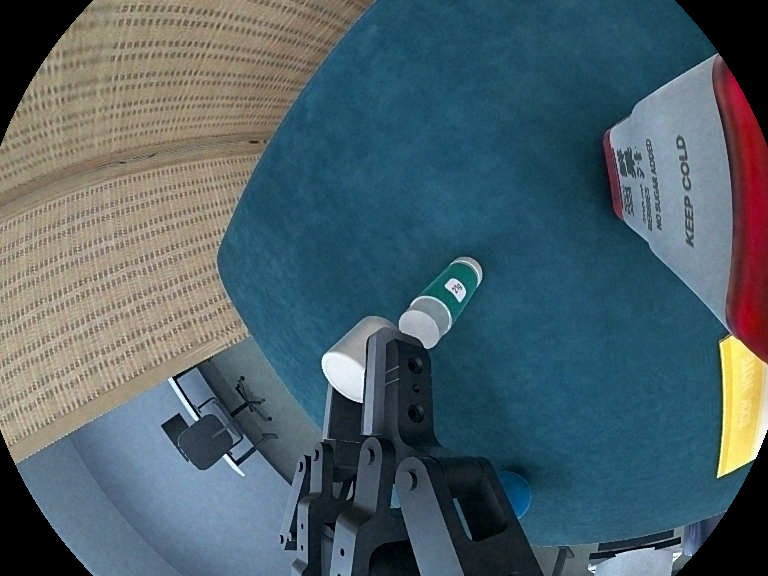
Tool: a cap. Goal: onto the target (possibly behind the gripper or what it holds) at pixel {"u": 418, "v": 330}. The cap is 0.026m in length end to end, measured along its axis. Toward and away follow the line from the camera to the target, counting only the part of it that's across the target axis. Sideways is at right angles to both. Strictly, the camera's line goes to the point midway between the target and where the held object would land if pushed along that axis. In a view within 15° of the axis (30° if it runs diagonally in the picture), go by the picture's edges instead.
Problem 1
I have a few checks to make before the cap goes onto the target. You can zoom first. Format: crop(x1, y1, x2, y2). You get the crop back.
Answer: crop(330, 270, 470, 410)
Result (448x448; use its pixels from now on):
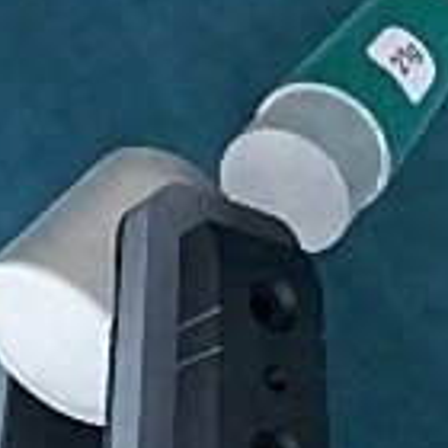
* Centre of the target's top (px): (282, 194)
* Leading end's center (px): (167, 226)
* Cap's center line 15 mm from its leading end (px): (105, 294)
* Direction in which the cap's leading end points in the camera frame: [0.50, -0.44, 0.75]
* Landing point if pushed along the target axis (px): (242, 152)
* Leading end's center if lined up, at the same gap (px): (212, 273)
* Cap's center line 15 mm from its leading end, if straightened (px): (102, 288)
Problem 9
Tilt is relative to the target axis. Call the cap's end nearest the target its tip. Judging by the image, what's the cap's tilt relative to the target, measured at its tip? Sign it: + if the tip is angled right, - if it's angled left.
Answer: -3°
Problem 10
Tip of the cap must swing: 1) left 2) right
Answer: 2
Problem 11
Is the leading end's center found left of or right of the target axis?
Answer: Left
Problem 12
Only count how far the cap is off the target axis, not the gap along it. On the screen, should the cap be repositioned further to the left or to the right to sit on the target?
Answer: It should be repositioned further to the right.
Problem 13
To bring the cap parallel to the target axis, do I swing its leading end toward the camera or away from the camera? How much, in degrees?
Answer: 2 degrees away
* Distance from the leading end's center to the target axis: 8.7 mm
